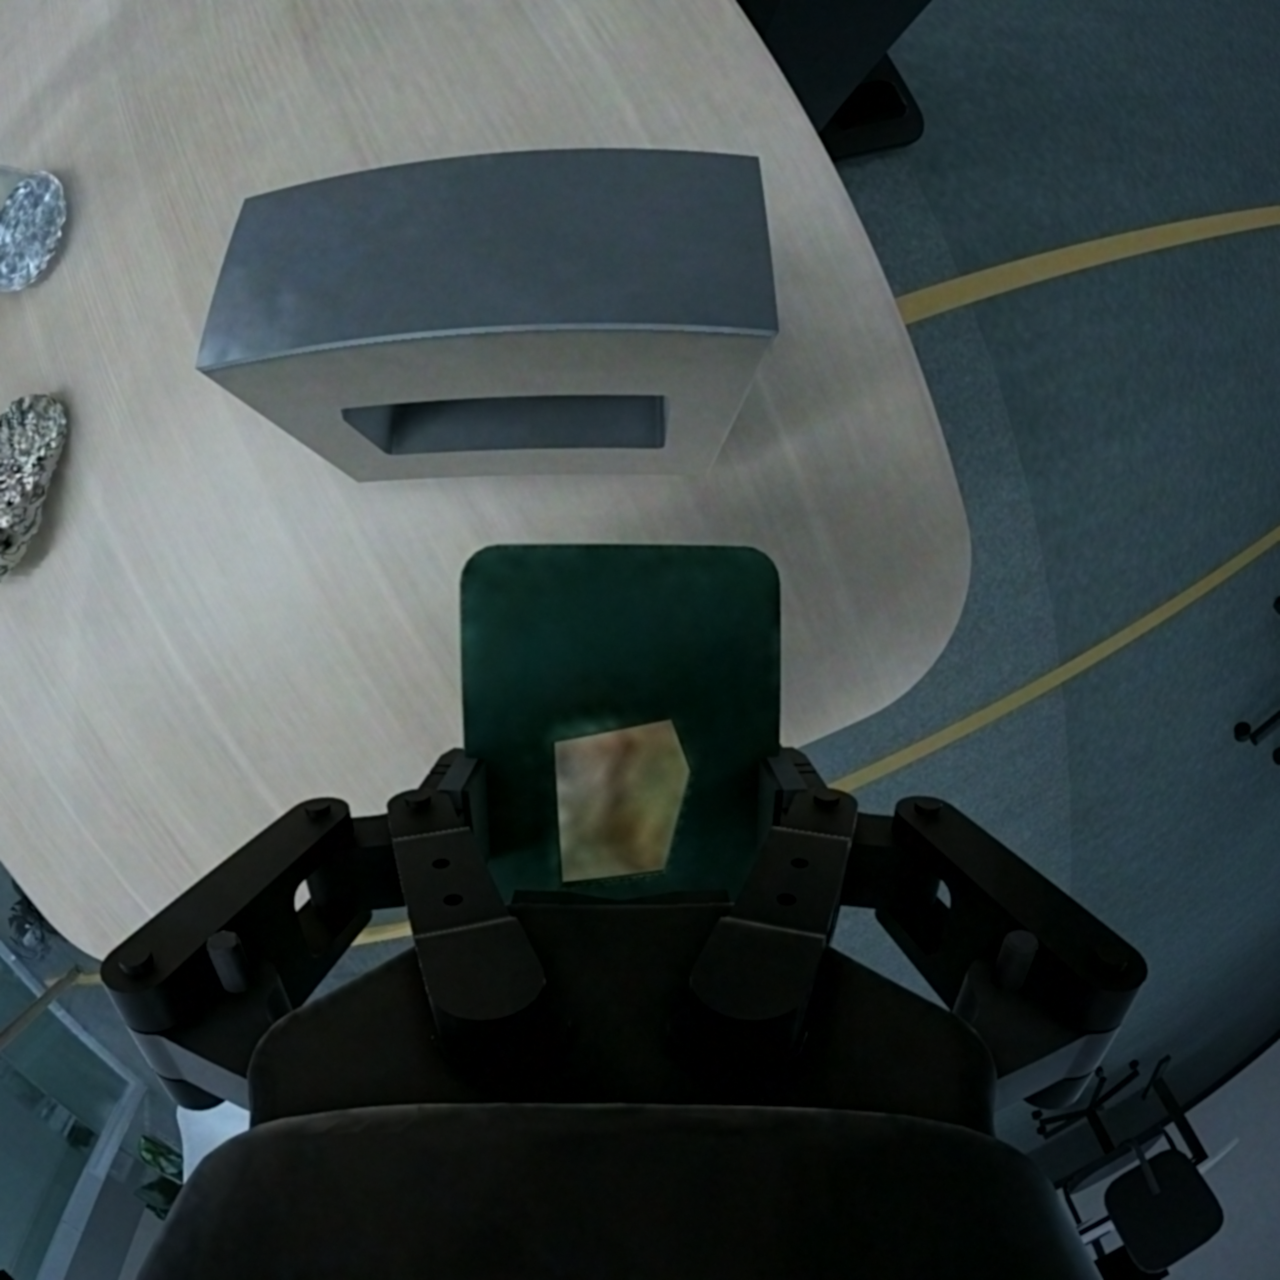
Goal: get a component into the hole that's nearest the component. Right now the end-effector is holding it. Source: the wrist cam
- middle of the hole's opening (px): (508, 426)
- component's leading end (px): (618, 547)
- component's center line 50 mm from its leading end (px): (620, 760)
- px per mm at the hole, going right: 4.1
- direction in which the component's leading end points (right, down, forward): [-0.01, -1.00, 0.00]
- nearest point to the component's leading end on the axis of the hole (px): (503, 545)
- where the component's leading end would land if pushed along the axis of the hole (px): (619, 430)
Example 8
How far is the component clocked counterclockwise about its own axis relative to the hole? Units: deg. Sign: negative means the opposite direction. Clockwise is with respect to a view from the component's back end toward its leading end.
1
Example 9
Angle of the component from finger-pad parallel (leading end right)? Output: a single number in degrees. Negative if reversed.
0
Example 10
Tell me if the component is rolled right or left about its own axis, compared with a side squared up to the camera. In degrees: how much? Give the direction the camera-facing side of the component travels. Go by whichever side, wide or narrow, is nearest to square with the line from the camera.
left, 1°
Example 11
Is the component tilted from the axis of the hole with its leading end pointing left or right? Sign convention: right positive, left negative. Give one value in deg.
-1
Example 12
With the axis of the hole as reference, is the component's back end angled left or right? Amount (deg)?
right, 1°
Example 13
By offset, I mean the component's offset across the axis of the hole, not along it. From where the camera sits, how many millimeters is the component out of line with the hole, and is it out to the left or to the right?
26.8 mm, to the right
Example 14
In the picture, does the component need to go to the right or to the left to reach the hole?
It needs to go to the left.
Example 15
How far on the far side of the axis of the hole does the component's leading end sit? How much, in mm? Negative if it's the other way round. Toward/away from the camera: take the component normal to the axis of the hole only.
1.6
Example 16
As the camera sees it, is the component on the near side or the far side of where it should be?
the far side
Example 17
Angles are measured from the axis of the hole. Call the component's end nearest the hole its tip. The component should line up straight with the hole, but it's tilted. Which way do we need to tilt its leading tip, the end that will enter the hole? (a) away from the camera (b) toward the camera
a
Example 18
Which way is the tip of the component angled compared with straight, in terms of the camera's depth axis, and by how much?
Toward the camera, 2°
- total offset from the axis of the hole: 26.9 mm
